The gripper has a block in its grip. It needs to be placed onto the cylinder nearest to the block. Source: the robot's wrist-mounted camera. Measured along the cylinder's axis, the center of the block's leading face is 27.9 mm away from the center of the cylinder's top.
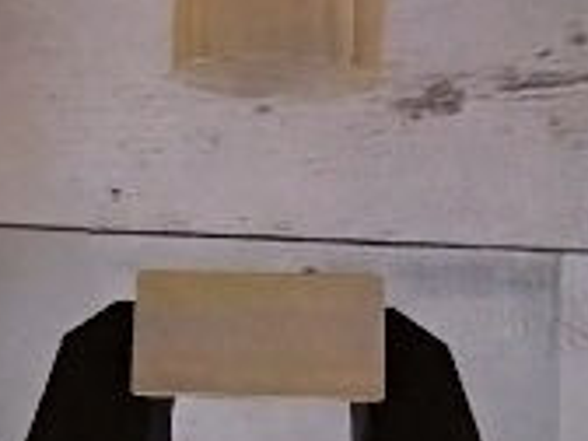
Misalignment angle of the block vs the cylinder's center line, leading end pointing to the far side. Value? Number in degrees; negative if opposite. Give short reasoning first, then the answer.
If it were straight, the block would be seen about 92° from end-on
It's seen about 83° from end-on
Its back end leans 92 - 83 = 9° to the near side, so its leading end points to the far side
=> 9

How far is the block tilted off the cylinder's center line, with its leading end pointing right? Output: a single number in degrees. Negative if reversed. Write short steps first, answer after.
Leading end at [262, 286]
10 mm back along its center line: [260, 362]
If it were straight, that would be at [258, 361]
The difference has a component of 2.2 px right
At about 7.56 px/mm, that's 2.2 / 7.56 = 0.3 mm
Its back end leans asin(0.3 / 10) = 2° that way, so its leading end points left
=> -2
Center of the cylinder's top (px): [276, 82]
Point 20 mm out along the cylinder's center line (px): [269, 228]
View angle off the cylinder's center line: 79°
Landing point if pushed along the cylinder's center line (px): [271, 79]
